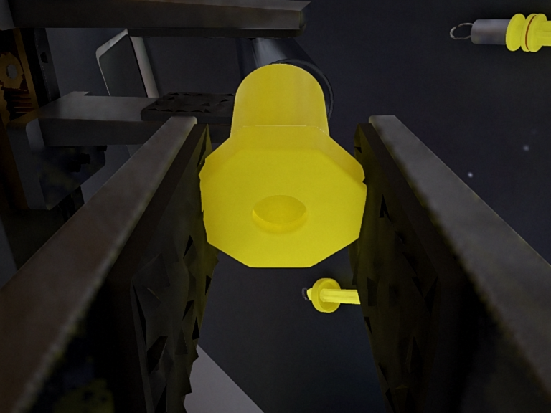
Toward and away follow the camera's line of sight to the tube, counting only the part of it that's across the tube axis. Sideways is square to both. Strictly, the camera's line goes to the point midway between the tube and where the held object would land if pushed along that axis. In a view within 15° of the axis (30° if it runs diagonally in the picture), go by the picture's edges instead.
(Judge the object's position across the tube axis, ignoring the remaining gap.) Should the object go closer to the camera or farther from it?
Farther

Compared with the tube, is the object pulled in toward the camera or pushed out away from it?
Pulled in

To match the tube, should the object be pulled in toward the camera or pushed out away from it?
Pushed out

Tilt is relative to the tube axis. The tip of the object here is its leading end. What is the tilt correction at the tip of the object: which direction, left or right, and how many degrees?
Left, 12°

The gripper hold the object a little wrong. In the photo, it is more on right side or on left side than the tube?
Left side

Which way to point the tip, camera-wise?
Away from the camera.

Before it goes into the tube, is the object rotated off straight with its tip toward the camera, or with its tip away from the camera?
It's rotated with its tip toward the camera.
